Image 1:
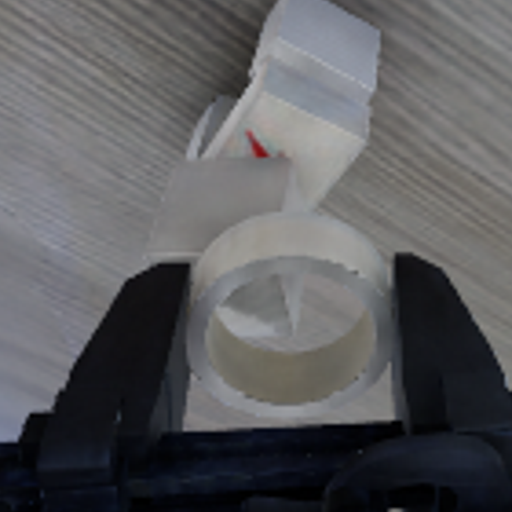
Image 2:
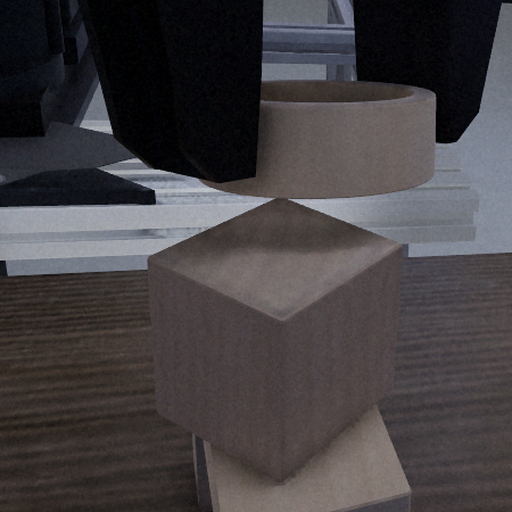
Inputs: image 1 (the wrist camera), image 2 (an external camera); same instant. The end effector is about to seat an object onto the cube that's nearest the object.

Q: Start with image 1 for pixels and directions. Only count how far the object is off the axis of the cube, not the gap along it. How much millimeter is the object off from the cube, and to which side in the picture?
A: 14.6 mm to the right

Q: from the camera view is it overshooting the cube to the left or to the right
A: to the right

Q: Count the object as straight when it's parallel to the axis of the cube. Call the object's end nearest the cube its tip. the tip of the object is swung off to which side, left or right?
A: left

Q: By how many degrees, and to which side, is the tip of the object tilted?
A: 5° to the left

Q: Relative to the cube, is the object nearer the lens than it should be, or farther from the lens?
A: Nearer

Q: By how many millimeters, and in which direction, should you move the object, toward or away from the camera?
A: 12.7 mm away from the camera

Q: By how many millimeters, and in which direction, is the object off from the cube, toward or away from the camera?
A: 12.7 mm toward the camera

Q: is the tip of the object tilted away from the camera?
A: yes

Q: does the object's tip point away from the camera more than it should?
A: yes
